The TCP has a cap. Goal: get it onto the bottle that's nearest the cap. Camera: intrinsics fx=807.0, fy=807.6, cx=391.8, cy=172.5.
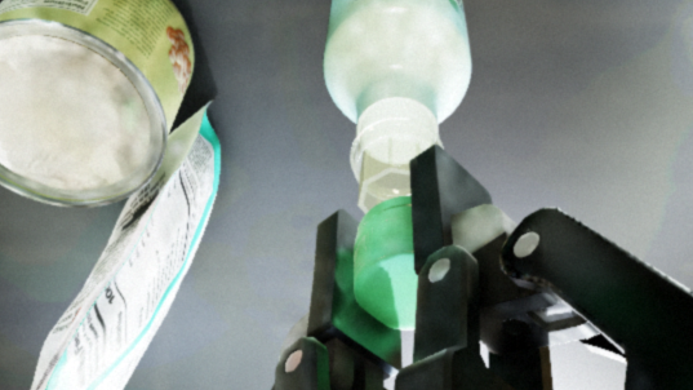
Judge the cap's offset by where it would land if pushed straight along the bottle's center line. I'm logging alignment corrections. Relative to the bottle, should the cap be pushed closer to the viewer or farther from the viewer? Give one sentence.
It should be pushed farther from the viewer.
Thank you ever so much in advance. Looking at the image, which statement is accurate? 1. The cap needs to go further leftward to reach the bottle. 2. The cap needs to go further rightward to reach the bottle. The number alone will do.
1
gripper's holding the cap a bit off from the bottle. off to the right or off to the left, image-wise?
to the right
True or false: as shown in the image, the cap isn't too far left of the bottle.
True
